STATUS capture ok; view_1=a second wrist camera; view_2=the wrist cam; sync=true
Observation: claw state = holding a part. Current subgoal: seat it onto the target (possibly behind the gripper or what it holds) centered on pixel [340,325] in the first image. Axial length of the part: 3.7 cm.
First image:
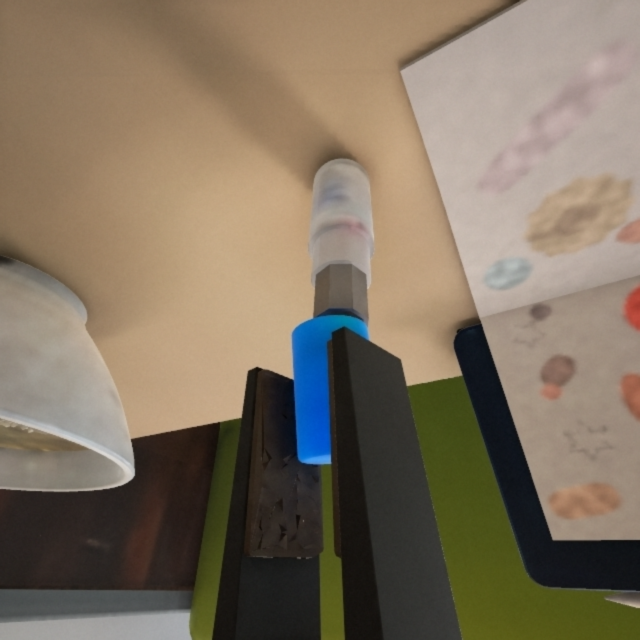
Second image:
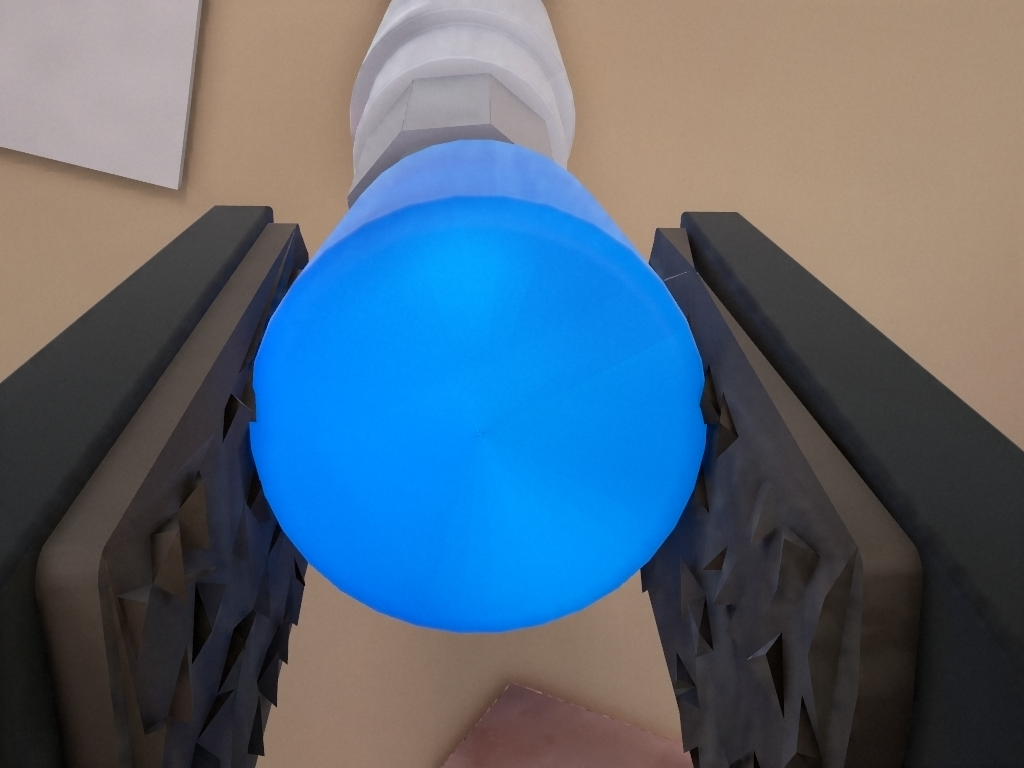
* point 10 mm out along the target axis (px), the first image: [340, 351]
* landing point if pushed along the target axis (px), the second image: [477, 267]
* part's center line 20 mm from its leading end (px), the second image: [478, 348]
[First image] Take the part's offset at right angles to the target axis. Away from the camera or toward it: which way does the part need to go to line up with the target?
away
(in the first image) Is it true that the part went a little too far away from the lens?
No
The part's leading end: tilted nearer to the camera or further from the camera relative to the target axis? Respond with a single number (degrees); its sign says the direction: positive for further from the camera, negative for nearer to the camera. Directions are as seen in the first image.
-9
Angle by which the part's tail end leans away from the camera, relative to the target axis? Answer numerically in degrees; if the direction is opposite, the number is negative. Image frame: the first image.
+9
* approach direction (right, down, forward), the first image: [0.04, -0.80, 0.59]
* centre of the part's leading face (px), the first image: [329, 333]
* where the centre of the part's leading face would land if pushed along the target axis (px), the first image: [329, 322]
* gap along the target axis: 0.0042 m
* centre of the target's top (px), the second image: [456, 229]
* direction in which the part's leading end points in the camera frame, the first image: [-0.08, -0.88, 0.47]
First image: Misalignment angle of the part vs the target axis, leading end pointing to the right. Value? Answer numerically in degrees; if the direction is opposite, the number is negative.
-7
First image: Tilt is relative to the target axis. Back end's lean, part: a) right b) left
a
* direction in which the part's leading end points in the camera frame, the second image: [-0.03, -0.29, 0.96]
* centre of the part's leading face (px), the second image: [477, 286]
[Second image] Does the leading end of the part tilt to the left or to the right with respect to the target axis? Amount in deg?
0 degrees
